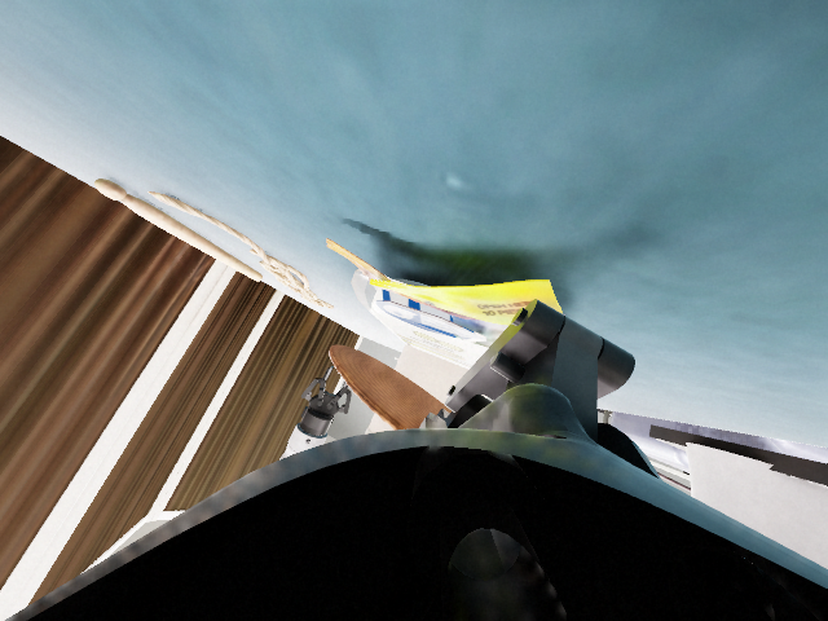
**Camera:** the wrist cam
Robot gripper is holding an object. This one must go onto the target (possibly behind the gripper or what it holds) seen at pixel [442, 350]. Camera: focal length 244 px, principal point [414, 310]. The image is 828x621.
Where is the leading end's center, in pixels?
[420, 402]
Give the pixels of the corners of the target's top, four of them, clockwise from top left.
[350, 296], [545, 369], [488, 377], [403, 343]
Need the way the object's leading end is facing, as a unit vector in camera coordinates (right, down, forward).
[0.56, -0.82, 0.12]
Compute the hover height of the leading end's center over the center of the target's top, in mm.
44.2 mm
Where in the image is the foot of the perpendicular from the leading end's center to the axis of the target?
[423, 402]
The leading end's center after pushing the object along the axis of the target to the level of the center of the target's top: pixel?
[440, 349]
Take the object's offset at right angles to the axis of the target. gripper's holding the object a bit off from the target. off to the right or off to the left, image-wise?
to the left
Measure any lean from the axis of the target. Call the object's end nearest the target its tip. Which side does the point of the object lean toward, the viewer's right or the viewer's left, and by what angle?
The viewer's right, 12°
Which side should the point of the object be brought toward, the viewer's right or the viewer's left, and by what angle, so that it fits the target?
The viewer's left, 12°
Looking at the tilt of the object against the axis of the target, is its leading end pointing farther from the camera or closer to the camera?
Closer
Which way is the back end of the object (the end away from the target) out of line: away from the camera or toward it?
Away from the camera
